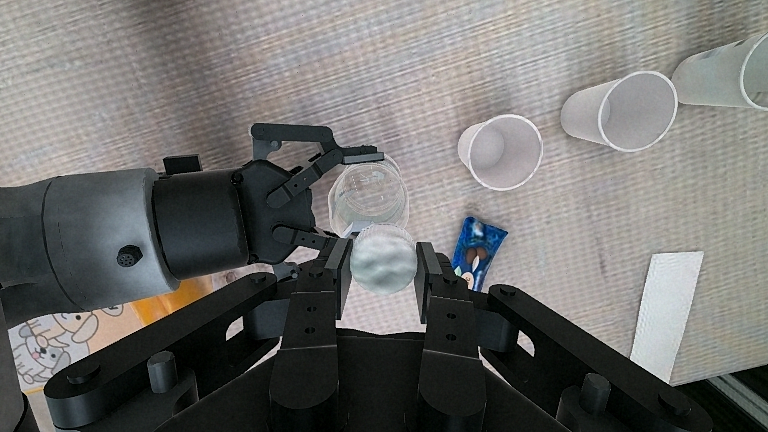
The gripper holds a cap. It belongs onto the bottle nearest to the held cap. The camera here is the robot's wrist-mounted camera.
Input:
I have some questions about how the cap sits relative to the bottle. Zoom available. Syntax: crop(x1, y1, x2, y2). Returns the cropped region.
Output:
crop(310, 150, 460, 300)
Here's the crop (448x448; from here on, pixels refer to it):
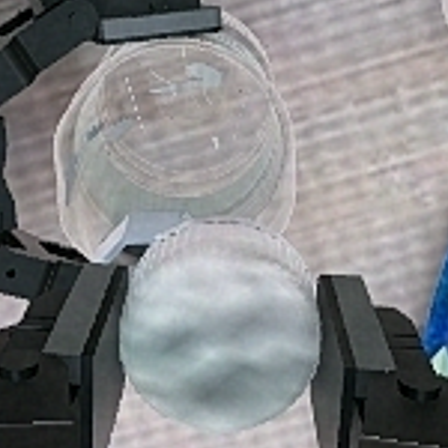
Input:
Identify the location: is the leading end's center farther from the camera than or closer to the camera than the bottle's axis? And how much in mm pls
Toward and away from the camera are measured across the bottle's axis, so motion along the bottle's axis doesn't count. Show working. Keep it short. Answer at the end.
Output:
Leading end at (221, 302), bottle at (157, 300)
Gap along the axis ≈ 5.6 mm
Pushed straight on, it lands at (221, 290)
Its miss has a component of 14.5 px closer to the camera
Scale that way ≈ 5.31 px/mm
Offset = 14.5 / 5.31 = 2.7 mm
Answer: 2.7 mm closer
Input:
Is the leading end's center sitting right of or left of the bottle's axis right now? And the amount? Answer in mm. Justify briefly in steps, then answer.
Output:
Leading end at (221, 302), bottle at (157, 300)
Gap along the axis ≈ 5.6 mm
Pushed straight on, it lands at (221, 290)
Its miss has a component of 63.7 px right
Scale that way ≈ 5.71 px/mm
Offset = 63.7 / 5.71 = 11.2 mm
Answer: 11.2 mm right
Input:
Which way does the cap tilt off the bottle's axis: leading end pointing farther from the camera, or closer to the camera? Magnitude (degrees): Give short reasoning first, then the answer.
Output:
If it were straight, the cap would be seen about 23° from end-on
It's seen about 23° from end-on
Its tail end leans 23 - 23 = 0°
Answer: 0°
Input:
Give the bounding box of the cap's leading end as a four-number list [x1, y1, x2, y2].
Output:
[129, 215, 313, 385]
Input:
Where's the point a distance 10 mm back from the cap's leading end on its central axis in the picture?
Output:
(220, 327)
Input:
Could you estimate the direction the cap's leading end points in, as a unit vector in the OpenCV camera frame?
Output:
[0.02, -0.29, 0.96]
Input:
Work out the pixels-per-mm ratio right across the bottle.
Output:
5.7
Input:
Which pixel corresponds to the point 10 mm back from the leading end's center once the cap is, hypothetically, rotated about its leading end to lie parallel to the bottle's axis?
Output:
(222, 326)
